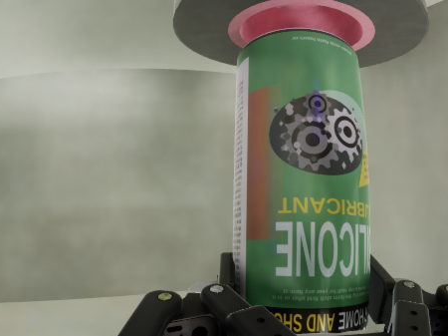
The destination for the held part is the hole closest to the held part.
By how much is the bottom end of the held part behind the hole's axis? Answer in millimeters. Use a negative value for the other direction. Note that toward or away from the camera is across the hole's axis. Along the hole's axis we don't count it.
-1

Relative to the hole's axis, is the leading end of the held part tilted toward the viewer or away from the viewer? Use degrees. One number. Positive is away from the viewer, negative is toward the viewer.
12

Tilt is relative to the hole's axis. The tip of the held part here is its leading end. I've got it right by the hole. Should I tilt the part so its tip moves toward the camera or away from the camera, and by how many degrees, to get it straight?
Tip toward the camera, 12°

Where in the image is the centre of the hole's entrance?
(301, 33)

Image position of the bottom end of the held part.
(297, 61)

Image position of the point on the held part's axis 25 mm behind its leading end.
(299, 100)

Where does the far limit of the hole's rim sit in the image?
(302, 55)

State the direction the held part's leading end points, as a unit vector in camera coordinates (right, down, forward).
[0.01, -1.00, 0.03]

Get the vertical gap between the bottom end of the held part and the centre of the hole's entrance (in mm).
18 mm

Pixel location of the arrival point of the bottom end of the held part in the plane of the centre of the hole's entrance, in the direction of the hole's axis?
(296, 33)

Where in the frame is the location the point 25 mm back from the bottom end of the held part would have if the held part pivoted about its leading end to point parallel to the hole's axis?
(298, 103)

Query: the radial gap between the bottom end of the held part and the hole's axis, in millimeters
3 mm
